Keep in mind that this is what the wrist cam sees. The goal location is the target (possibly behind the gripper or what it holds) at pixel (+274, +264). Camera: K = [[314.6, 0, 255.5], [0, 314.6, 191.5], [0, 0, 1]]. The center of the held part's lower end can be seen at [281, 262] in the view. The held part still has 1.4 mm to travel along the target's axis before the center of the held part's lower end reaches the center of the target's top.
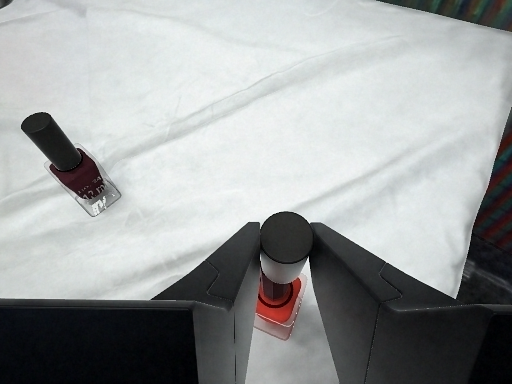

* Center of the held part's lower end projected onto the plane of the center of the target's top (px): [281, 263]
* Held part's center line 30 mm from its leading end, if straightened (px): [284, 227]
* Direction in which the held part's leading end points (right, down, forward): [0.03, 0.43, 0.90]
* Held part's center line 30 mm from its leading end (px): [285, 240]
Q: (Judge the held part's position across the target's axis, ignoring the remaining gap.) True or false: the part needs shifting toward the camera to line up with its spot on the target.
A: True
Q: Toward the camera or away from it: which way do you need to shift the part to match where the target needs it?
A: Toward
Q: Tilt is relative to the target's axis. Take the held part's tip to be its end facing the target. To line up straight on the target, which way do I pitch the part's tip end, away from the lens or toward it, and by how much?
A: Toward the lens, 8.4°
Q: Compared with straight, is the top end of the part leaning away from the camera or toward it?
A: Toward
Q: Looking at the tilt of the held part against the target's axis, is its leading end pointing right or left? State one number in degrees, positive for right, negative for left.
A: -1.3
